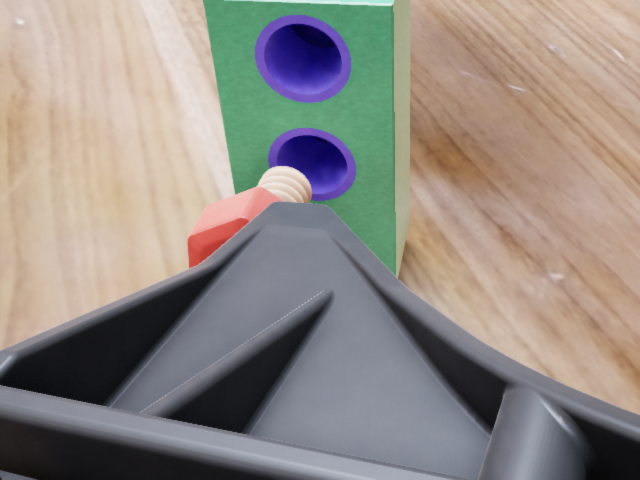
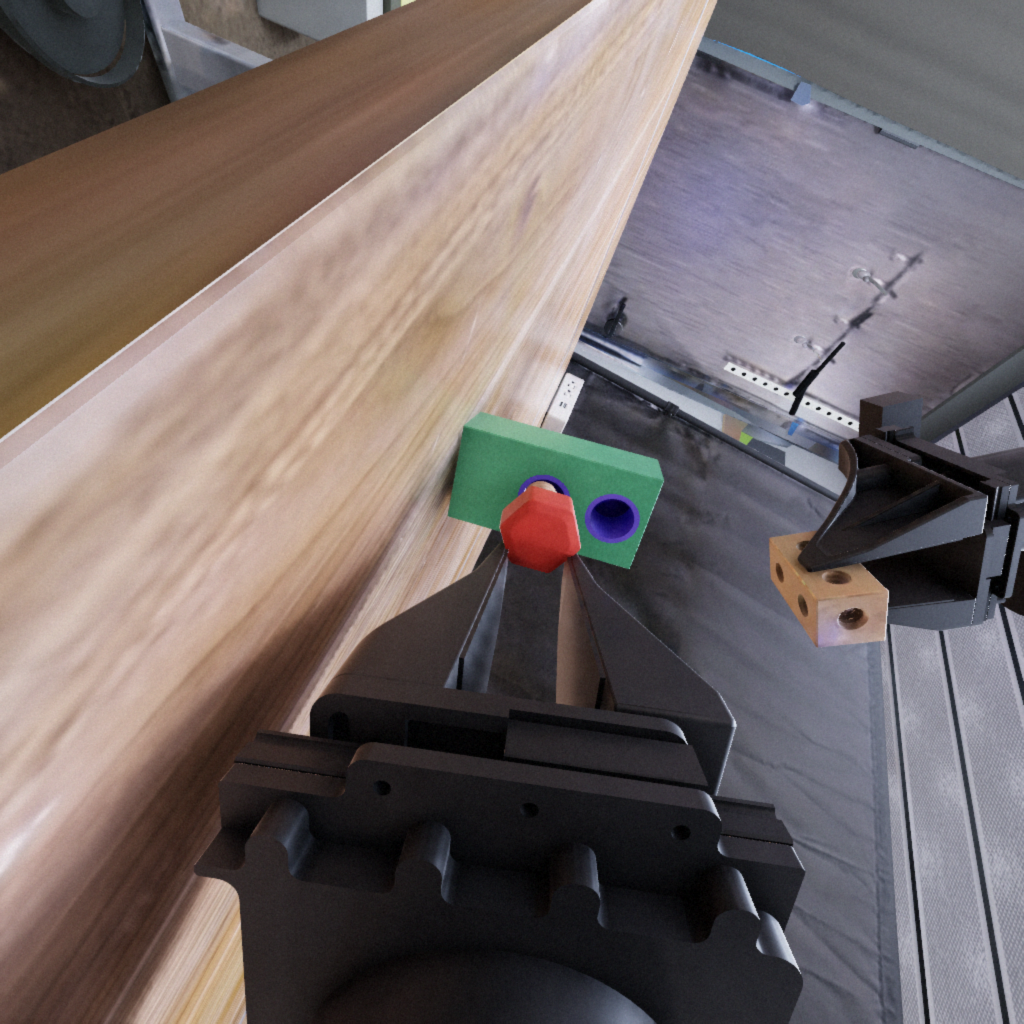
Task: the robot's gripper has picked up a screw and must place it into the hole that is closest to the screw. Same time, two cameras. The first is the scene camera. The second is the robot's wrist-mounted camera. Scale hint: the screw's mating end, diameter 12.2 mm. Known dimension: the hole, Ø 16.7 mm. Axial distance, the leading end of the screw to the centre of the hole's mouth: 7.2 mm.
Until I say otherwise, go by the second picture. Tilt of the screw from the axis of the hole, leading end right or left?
left
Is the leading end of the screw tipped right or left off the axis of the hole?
left
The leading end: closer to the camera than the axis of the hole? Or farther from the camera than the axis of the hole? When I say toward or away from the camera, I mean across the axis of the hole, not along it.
closer
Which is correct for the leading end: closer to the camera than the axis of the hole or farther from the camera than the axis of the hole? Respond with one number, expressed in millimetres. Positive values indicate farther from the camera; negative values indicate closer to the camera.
-4.3
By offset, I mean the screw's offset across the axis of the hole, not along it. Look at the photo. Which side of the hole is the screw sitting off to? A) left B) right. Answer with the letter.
A
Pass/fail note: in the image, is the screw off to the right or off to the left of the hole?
Off to the left
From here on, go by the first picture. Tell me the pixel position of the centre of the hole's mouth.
(311, 165)
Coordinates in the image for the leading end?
(286, 187)
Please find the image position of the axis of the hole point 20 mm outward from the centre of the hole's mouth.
(291, 220)
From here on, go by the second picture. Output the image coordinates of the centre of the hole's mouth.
(543, 499)
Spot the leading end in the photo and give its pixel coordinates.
(540, 495)
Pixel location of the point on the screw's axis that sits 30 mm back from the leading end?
(540, 532)
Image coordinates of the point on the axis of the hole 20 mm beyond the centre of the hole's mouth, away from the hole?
(536, 520)
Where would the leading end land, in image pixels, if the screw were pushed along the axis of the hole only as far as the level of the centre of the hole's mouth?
(543, 488)
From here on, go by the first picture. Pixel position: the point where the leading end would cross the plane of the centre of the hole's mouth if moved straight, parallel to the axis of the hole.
(293, 168)
